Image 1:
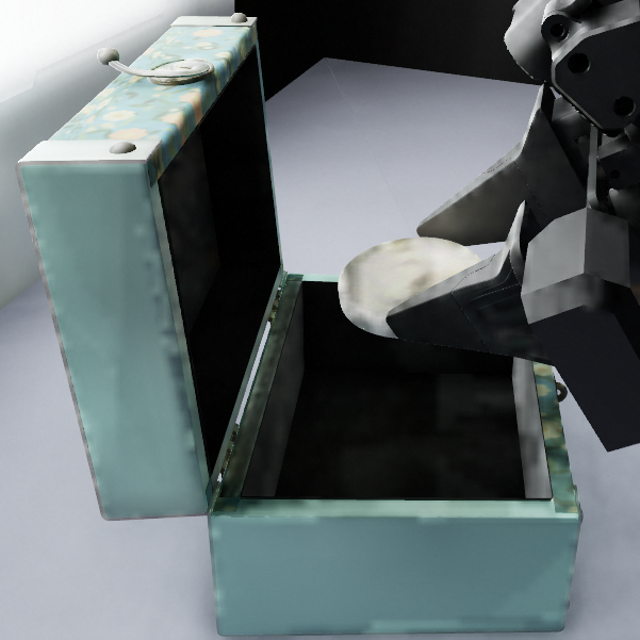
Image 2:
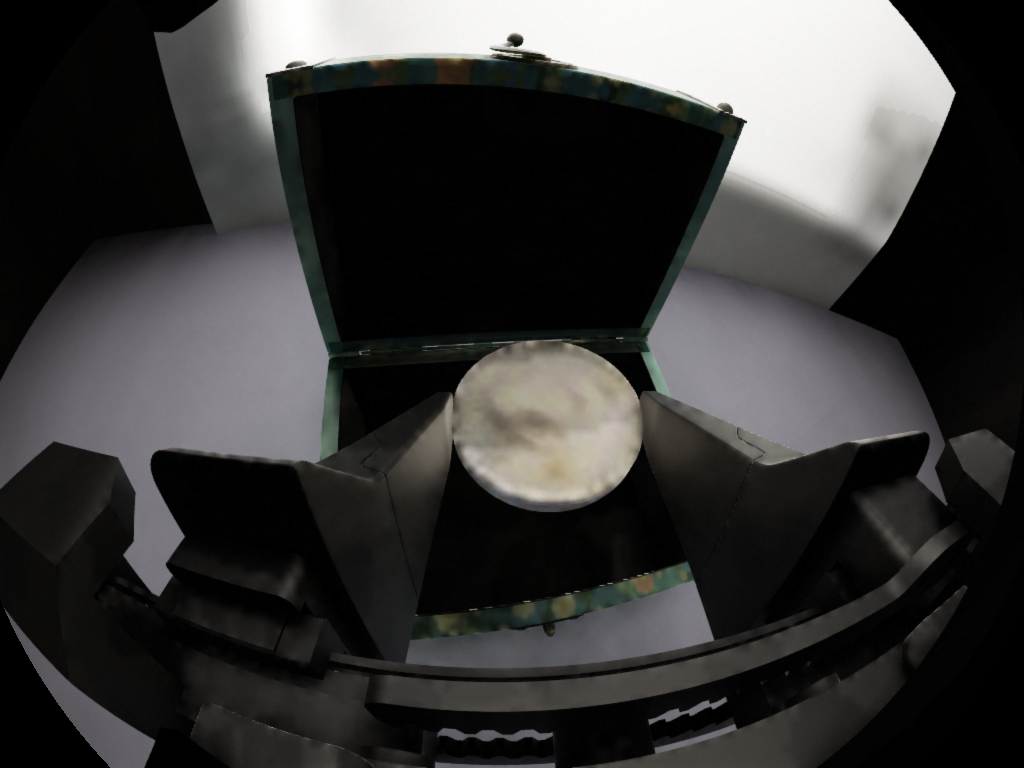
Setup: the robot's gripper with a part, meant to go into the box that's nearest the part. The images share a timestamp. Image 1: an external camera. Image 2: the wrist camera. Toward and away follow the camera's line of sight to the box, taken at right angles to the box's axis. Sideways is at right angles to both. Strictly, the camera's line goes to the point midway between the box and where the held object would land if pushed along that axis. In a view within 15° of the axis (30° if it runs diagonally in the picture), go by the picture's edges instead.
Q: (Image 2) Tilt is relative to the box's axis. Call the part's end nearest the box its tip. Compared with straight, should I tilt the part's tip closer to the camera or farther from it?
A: Farther from the camera.
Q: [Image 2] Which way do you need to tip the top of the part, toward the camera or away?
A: toward
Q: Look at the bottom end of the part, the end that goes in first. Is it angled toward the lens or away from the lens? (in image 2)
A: toward
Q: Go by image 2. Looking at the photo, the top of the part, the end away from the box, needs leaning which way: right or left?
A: right
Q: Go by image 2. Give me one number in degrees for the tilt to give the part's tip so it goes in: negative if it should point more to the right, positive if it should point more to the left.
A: +8°
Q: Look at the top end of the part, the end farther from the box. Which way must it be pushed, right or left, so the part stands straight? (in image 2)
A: Right
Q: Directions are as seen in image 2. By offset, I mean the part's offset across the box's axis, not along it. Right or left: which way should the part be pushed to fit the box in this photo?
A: It should be pushed to the left.
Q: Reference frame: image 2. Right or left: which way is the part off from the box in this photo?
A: It's off to the right.
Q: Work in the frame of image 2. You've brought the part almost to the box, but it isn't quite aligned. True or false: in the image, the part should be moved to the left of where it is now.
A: True
